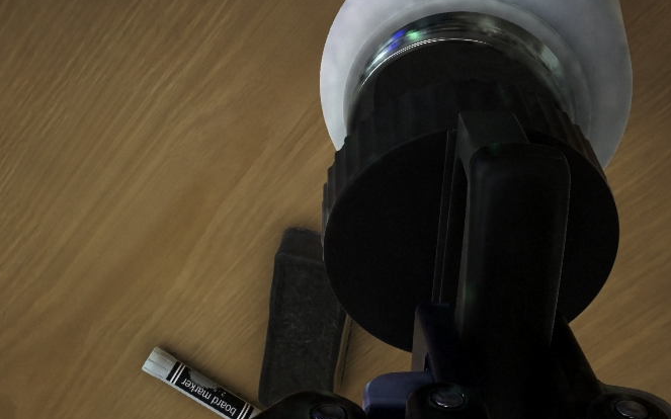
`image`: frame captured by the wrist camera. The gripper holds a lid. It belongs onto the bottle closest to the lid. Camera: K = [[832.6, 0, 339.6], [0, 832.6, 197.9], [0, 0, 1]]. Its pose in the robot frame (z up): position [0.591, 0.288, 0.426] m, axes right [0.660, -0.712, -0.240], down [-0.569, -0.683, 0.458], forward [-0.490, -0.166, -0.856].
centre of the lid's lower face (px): (459, 202)
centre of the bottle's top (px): (454, 144)
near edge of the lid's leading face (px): (496, 78)
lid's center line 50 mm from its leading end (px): (487, 341)
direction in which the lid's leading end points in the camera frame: [0.00, -0.55, 0.83]
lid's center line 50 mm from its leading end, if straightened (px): (429, 318)
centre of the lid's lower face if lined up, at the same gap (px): (448, 162)
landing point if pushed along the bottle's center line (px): (463, 183)

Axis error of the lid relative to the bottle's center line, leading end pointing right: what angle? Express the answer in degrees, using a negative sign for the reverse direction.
-14

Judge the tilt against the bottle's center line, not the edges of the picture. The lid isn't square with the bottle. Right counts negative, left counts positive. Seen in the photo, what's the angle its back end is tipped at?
-14°

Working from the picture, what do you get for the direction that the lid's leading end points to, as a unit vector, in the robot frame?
[-0.09, 0.24, -0.97]

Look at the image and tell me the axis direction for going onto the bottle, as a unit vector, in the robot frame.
[0.00, 0.00, -1.00]

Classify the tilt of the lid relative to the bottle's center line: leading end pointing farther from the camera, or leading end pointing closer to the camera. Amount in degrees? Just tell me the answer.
closer, 3 deg

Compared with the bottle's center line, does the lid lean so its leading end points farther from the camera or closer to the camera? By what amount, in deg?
closer, 3 deg

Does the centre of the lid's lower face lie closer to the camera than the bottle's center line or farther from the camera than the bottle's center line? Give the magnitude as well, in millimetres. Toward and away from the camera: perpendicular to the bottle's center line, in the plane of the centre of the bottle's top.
farther, 10.0 mm

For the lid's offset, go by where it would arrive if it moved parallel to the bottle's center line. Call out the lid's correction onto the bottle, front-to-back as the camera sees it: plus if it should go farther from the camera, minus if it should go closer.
-10.0 mm

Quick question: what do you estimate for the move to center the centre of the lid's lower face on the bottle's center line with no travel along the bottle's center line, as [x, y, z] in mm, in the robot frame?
[5.7, 9.7, 0.0]

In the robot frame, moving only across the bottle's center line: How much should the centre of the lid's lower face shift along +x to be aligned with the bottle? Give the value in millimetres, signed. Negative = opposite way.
5.7
